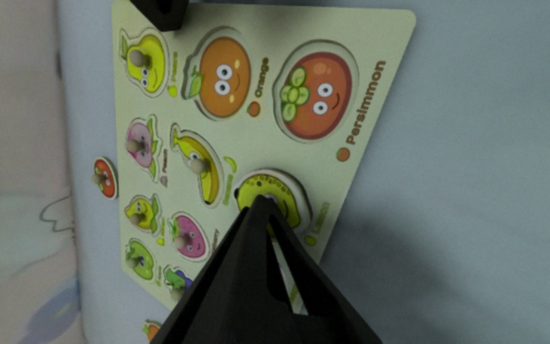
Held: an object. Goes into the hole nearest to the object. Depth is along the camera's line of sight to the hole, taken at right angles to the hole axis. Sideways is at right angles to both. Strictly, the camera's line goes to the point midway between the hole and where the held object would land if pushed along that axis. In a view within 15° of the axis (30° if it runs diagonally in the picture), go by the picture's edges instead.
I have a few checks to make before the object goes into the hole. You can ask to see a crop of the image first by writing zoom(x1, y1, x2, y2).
zoom(230, 120, 380, 270)
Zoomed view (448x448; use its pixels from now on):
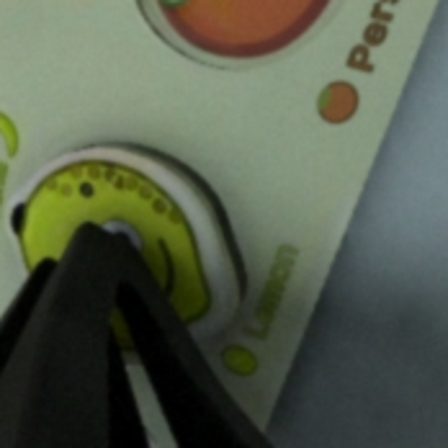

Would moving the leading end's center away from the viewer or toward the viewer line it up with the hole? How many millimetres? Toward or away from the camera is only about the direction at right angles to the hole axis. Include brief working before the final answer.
Leading end at (117, 252), hole at (125, 246)
Gap along the axis ≈ 4.4 mm
Pushed straight in, it lands at (124, 246)
Its miss has a component of 0.5 px away from the viewer
Scale that way ≈ 3.63 px/mm
Offset = 0.5 / 3.63 = 0.1 mm
Final answer: toward, 0.1 mm

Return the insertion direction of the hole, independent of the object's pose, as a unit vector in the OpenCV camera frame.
[0.38, -0.19, 0.90]

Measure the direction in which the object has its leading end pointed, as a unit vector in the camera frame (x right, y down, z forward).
[0.42, -0.14, 0.90]

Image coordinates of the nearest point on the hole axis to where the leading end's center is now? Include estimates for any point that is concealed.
(117, 252)
